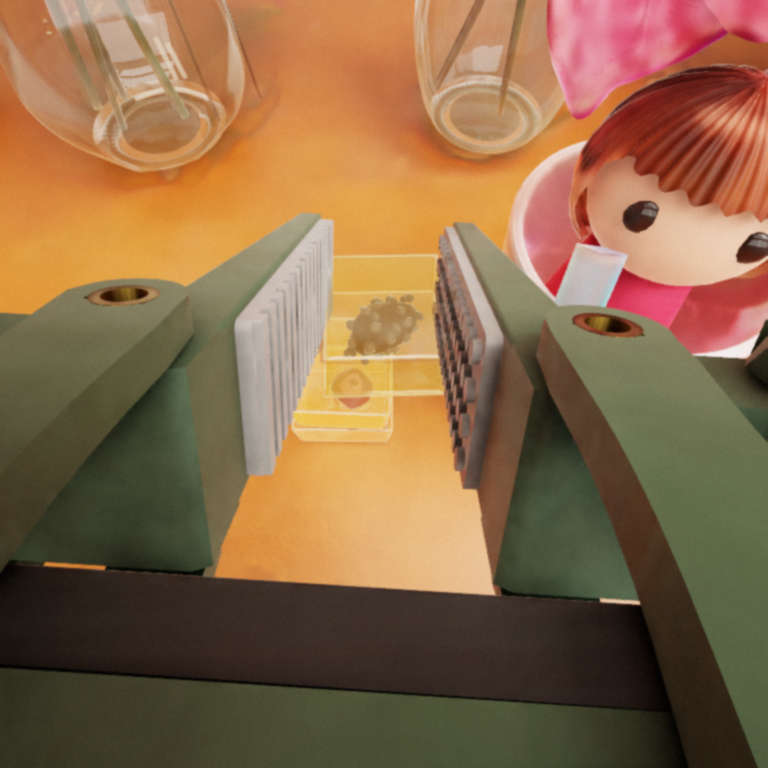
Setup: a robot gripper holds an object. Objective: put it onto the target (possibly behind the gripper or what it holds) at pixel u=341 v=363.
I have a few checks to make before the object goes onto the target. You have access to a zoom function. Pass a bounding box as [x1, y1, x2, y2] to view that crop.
[270, 240, 560, 530]
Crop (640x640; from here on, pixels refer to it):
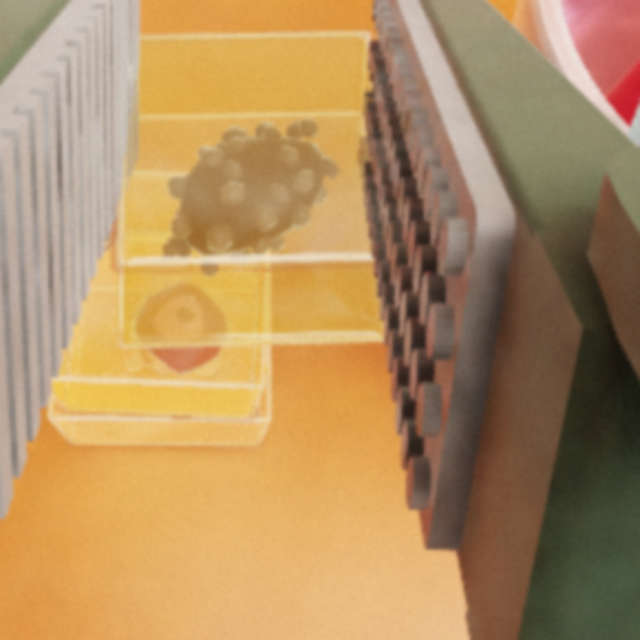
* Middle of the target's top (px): (158, 272)
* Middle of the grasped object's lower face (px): (248, 224)
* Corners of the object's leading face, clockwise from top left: (121, 117), (364, 112), (390, 343), (117, 351)
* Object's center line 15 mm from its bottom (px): (251, 143)
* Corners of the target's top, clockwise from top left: (59, 165), (273, 173), (266, 389), (32, 380)
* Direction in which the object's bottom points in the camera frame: [-0.02, 0.48, 0.88]
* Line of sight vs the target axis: 27 deg
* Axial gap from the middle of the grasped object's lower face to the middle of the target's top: 21 mm
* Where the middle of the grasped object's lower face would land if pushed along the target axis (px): (245, 303)
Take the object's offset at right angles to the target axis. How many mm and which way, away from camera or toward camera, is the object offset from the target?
5 mm toward the camera.
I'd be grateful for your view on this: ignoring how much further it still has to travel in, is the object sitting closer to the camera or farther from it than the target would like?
closer
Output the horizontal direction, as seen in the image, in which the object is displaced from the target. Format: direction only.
right
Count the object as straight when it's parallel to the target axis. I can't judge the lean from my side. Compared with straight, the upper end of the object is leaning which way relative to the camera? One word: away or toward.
away
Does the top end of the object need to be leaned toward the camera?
Yes
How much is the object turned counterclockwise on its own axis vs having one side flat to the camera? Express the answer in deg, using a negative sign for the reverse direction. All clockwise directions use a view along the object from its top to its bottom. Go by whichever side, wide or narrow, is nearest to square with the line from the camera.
+4
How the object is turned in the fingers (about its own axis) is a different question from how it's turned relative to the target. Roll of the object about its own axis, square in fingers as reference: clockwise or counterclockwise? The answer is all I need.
Counterclockwise
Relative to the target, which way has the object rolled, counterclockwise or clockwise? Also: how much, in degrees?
Counterclockwise, 4 deg
